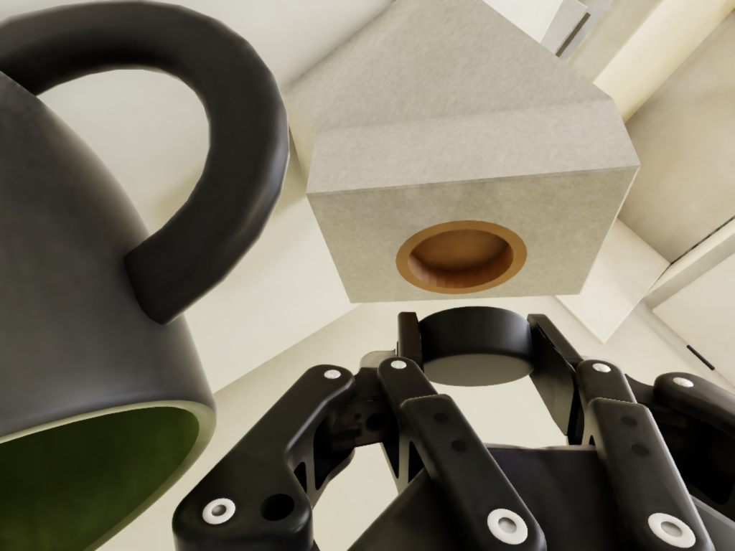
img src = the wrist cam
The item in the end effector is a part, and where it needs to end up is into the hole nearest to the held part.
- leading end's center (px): (469,328)
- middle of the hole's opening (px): (459,261)
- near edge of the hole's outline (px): (456,229)
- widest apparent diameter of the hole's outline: 106 px
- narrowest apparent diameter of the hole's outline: 59 px
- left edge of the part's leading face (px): (413,331)
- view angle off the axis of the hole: 55.4°
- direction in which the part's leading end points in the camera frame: [0.04, -0.87, 0.49]
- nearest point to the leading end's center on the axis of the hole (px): (464,328)
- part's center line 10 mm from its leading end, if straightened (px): (471,352)
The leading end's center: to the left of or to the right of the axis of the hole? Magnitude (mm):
1.8 mm right
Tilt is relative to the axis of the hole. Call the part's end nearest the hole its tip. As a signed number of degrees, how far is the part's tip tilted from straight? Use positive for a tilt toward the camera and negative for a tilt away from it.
+3.7°
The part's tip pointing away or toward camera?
toward
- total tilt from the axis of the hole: 3.7°
